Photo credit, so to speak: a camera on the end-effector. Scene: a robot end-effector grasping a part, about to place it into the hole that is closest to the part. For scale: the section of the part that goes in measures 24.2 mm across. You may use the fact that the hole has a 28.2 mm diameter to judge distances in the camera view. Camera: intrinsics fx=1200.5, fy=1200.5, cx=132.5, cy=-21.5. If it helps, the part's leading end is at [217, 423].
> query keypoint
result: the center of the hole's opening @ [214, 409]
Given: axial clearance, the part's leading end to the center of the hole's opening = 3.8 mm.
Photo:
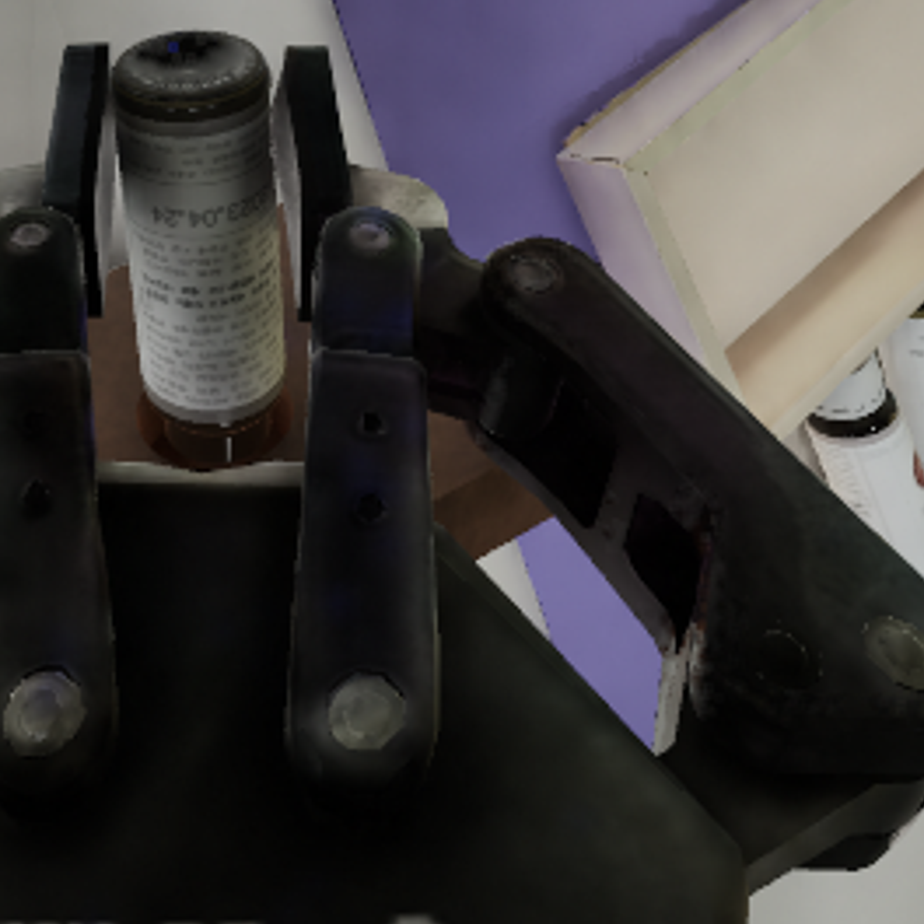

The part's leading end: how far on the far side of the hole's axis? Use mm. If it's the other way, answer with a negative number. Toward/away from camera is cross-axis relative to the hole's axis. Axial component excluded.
-7.6
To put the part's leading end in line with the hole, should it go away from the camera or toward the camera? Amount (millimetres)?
away, 7.6 mm
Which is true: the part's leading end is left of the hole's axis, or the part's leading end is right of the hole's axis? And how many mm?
right, 0.5 mm
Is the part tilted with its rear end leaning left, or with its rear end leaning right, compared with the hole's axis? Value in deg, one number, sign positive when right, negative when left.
0
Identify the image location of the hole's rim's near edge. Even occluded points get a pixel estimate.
[219, 469]
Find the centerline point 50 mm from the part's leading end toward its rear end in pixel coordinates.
[197, 175]
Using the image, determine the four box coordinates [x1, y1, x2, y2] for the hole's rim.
[135, 356, 292, 469]
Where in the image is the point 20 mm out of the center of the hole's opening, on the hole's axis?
[205, 319]
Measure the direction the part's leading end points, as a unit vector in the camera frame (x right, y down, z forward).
[0.09, 0.92, 0.38]
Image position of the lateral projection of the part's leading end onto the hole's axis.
[212, 392]
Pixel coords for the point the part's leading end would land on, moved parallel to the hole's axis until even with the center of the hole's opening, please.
[219, 440]
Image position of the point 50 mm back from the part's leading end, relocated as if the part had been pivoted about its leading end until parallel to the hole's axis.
[195, 176]
